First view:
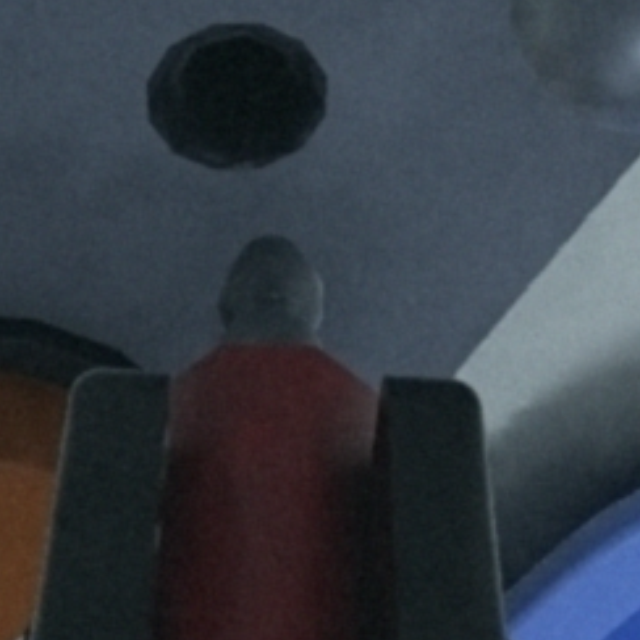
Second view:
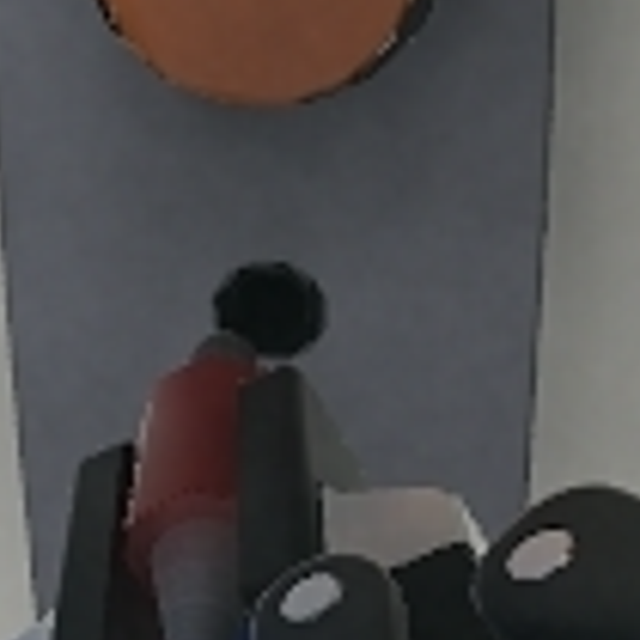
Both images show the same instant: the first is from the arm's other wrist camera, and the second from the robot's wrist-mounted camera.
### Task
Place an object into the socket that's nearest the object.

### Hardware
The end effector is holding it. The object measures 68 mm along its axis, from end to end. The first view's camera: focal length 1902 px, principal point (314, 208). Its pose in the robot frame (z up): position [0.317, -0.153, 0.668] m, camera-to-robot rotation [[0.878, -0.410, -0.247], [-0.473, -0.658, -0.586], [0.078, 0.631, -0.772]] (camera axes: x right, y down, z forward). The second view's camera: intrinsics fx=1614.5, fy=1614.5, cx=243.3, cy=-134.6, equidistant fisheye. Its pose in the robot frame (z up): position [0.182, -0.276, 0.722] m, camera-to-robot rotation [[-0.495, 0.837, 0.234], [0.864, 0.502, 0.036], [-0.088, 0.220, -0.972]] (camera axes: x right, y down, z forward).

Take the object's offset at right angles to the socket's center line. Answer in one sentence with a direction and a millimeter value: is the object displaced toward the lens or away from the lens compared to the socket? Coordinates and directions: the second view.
It is displaced 2 mm toward the lens.

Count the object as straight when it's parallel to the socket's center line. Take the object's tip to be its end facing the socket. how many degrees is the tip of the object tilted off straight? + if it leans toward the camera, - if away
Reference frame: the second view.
-3.3°

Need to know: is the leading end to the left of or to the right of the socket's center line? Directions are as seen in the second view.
left
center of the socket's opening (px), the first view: (237, 98)
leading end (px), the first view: (271, 257)
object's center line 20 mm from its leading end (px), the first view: (267, 443)
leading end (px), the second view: (225, 348)
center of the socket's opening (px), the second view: (269, 312)
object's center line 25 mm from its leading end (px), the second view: (216, 453)
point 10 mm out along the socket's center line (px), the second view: (263, 350)
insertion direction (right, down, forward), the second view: [0.09, -0.22, 0.97]
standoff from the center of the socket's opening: 15 mm
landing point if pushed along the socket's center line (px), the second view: (237, 290)
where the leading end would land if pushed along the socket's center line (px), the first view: (261, 142)

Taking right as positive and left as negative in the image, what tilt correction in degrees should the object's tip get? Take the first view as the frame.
-4.4°

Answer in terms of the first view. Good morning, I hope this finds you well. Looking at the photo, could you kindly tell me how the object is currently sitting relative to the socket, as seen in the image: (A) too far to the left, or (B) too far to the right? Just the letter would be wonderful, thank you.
B
